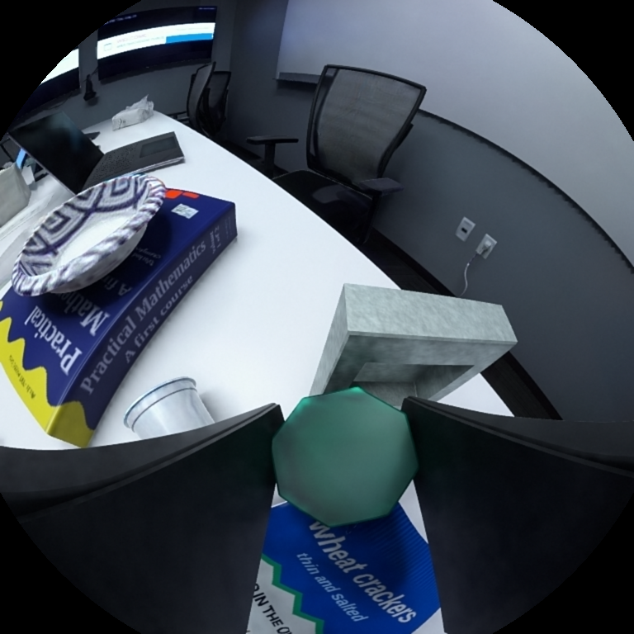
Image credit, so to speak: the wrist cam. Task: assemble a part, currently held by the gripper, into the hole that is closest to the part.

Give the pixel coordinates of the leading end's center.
[333, 405]
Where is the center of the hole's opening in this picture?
[399, 389]
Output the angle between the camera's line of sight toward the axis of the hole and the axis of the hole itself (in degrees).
72°
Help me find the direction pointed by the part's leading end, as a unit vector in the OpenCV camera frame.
[-0.17, -0.83, 0.52]
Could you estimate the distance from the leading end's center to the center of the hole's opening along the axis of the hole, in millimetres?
4.1 mm
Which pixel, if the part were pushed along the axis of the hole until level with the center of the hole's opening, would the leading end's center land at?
[333, 394]
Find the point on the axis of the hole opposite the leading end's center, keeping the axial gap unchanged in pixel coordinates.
[401, 400]
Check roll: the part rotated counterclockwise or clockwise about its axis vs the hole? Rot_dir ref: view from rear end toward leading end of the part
Counterclockwise
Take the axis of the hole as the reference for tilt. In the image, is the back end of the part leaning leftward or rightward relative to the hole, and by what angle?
Rightward, 9°
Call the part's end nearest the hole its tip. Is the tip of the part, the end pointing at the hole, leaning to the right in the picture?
No
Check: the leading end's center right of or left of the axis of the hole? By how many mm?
Left, 23.6 mm
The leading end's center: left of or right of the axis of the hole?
Left
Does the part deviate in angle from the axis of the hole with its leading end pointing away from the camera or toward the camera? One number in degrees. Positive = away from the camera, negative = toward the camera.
-6
